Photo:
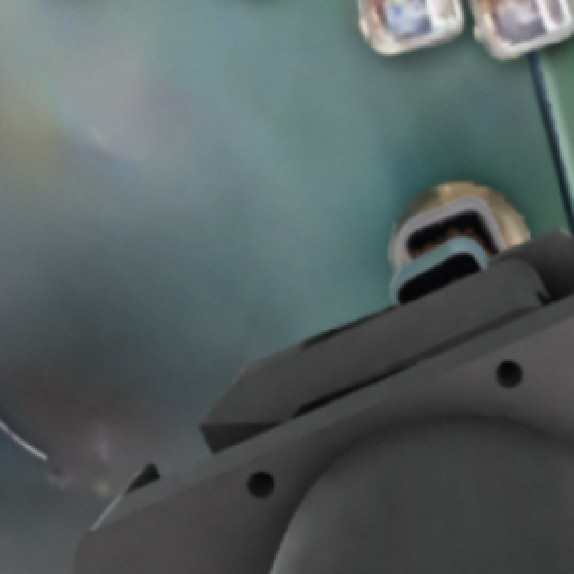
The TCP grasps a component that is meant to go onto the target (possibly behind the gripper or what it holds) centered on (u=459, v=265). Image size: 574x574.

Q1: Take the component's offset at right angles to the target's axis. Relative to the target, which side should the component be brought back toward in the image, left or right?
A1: Right

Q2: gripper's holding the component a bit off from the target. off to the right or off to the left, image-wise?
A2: to the left

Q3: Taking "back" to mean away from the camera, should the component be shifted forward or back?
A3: forward

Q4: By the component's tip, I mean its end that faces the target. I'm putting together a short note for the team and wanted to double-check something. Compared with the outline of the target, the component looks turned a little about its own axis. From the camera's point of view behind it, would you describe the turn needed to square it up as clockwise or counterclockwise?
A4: Clockwise
